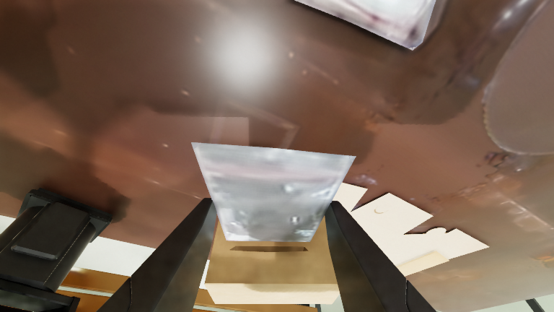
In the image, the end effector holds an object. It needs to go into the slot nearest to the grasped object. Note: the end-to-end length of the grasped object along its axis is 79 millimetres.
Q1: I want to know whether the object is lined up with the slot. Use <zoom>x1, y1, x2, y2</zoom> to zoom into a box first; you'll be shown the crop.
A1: <zoom>150, 90, 360, 300</zoom>
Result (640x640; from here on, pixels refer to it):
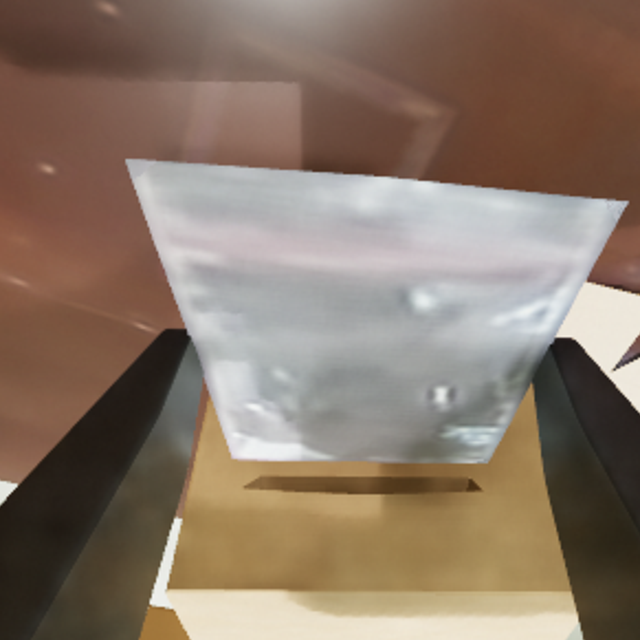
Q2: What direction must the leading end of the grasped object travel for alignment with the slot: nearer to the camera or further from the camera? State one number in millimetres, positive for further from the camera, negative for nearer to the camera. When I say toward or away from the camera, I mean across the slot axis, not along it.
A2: 3
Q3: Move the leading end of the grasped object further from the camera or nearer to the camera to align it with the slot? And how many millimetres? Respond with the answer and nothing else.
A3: further, 3 mm
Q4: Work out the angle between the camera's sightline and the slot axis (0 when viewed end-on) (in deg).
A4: 25°
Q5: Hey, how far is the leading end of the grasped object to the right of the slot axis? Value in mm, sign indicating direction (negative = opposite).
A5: -1
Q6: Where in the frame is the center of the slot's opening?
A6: (363, 485)
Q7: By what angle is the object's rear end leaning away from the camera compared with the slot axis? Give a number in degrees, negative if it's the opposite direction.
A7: -7
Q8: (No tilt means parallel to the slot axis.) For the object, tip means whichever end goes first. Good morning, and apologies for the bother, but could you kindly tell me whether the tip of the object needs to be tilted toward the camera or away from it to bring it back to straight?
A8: Toward
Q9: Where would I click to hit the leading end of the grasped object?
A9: (361, 460)
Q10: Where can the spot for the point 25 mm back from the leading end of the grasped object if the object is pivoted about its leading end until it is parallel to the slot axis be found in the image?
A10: (362, 385)
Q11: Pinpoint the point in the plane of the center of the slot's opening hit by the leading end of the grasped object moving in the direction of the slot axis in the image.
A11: (360, 499)
